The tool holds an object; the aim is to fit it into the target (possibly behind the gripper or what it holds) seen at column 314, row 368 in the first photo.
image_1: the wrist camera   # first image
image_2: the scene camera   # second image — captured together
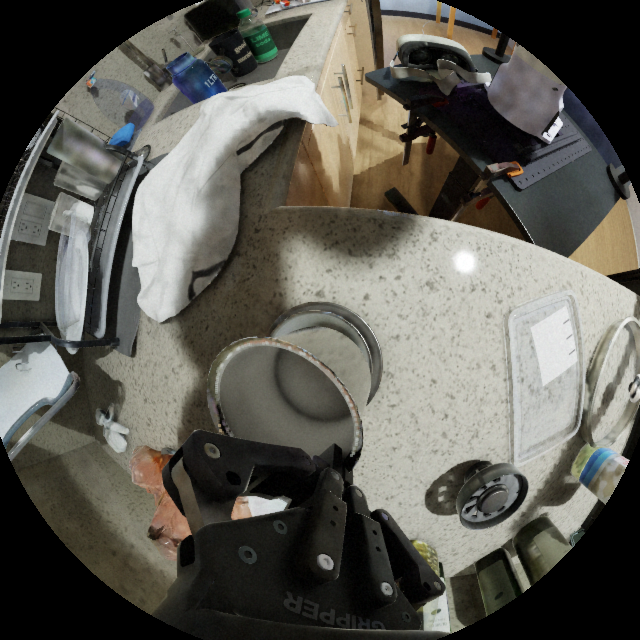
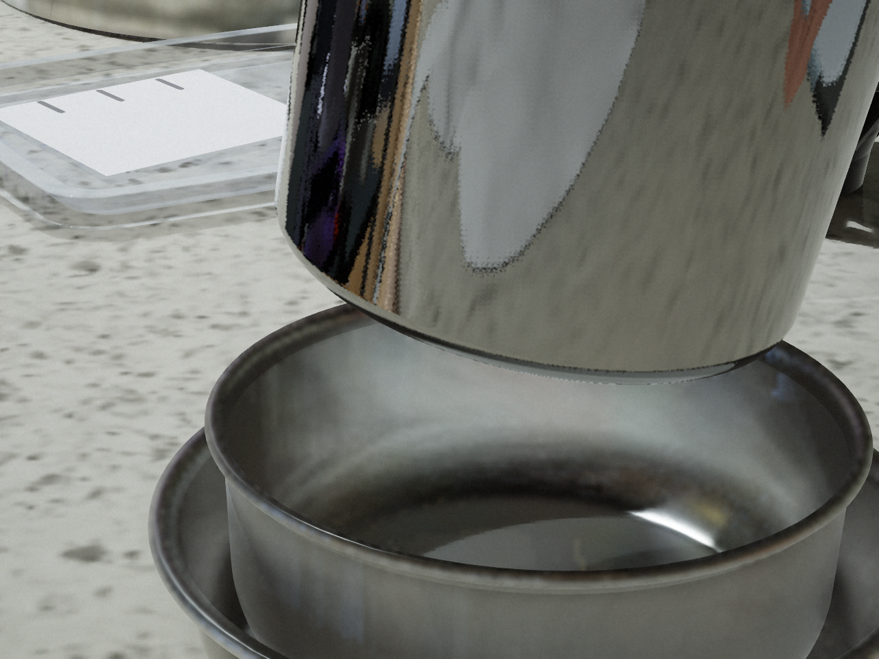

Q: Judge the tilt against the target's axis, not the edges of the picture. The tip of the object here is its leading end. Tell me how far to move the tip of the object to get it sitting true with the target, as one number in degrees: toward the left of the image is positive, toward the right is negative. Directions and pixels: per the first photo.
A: 7°
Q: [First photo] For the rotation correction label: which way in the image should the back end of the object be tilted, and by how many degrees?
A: Right, 7°
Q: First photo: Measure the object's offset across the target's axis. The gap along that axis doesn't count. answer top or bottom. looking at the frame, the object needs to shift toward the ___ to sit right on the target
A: top
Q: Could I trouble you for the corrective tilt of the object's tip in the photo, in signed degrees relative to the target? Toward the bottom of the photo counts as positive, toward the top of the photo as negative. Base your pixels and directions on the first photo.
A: +8°
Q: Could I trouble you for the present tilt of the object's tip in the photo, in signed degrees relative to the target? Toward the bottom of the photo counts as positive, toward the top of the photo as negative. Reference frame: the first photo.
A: -8°
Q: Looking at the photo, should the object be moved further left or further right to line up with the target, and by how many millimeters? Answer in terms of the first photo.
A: Further left, 10.6 mm
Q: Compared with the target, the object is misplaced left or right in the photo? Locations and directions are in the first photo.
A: Right
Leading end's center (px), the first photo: [319, 376]
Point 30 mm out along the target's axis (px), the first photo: [305, 375]
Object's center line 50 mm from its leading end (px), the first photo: [294, 402]
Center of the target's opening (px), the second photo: [536, 405]
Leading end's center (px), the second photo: [534, 255]
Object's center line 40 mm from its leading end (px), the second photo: [587, 33]
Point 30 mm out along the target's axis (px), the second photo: [544, 239]
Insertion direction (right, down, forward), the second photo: [-0.02, 0.92, 0.40]
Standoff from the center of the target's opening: 22.9 mm
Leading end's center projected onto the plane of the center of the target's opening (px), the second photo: [529, 378]
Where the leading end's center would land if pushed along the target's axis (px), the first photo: [324, 371]
